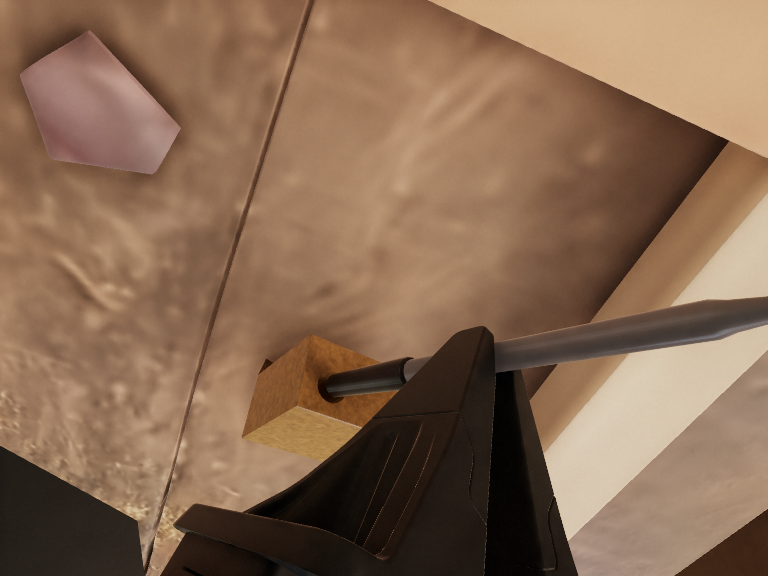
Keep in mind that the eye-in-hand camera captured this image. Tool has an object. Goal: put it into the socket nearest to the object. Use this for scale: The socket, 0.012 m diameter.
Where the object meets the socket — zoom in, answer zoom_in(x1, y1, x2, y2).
zoom_in(290, 320, 400, 430)
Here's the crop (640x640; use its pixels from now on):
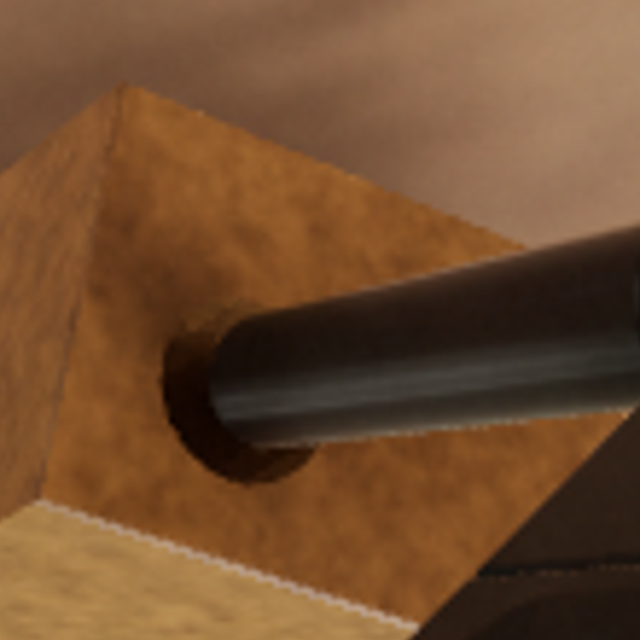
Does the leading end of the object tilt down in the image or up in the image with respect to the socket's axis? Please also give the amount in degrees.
Up, 11.1°
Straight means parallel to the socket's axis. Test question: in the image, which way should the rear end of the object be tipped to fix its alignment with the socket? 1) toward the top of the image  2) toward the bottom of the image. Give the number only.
1
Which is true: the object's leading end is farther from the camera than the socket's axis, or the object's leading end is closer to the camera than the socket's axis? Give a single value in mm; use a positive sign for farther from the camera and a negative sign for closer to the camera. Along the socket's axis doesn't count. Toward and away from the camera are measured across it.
-0.4
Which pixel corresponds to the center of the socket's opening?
(245, 390)
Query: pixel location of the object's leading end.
(252, 383)
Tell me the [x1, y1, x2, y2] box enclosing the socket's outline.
[161, 299, 326, 484]
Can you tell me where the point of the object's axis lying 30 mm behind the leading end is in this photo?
(551, 331)
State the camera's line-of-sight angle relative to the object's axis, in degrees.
33.7°
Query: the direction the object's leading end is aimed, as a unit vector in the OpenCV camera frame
[-0.63, 0.24, 0.74]
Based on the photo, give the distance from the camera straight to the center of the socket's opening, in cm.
18.7 cm
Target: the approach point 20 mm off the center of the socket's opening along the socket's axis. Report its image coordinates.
(415, 292)
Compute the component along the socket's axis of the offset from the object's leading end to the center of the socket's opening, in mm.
1.6 mm
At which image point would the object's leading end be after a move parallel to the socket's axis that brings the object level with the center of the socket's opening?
(239, 391)
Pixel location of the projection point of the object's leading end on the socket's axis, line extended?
(258, 383)
